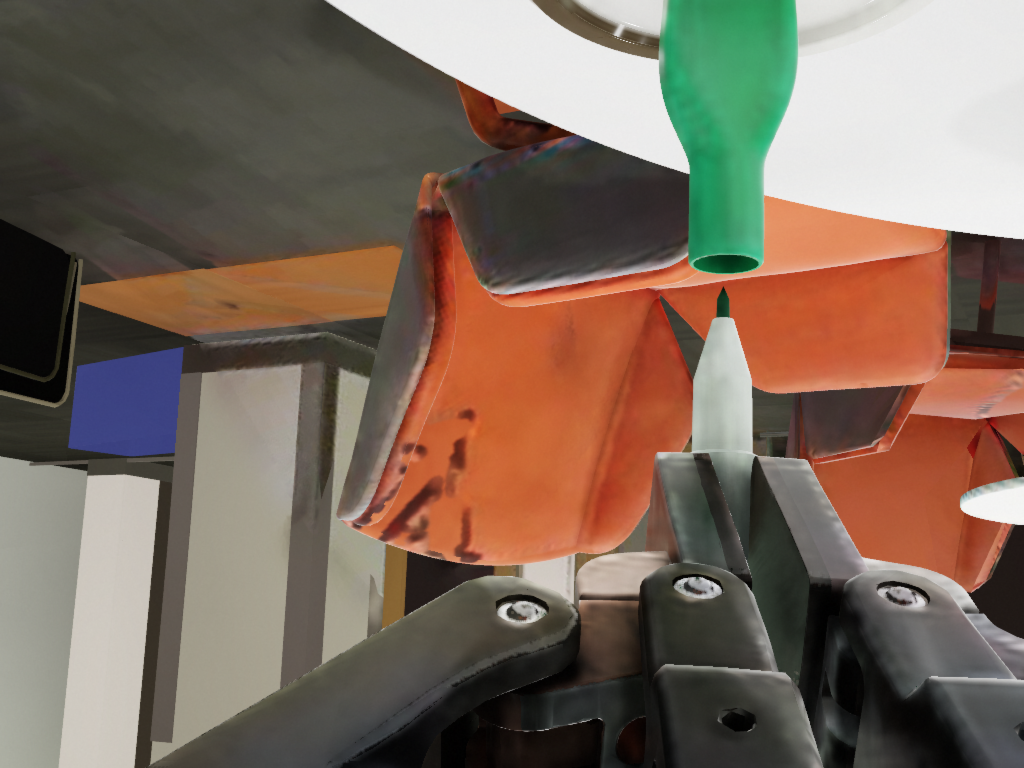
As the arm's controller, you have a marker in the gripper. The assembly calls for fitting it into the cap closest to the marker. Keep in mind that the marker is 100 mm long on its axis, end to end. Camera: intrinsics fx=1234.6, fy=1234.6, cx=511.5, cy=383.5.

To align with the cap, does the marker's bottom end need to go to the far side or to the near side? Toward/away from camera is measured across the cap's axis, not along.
Near side
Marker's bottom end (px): [723, 285]
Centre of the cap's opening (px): [725, 264]
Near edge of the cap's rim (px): [726, 254]
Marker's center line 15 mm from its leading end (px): [722, 387]
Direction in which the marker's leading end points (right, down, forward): [0.04, -0.98, 0.18]
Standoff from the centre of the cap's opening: 2.7 mm
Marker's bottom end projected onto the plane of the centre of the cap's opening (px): [723, 267]
